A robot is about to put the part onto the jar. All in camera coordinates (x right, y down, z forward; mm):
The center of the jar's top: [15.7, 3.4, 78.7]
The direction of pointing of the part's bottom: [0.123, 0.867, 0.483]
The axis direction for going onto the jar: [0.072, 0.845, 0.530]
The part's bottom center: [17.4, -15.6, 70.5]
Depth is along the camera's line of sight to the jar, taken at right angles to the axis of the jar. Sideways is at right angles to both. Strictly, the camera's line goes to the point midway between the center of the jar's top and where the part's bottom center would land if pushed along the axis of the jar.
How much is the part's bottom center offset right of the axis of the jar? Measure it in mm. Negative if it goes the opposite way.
2
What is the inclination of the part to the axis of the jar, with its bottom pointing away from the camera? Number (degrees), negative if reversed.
-2
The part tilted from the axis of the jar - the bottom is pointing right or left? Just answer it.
right
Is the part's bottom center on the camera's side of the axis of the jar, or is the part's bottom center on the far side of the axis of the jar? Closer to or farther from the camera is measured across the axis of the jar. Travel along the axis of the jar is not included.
far side
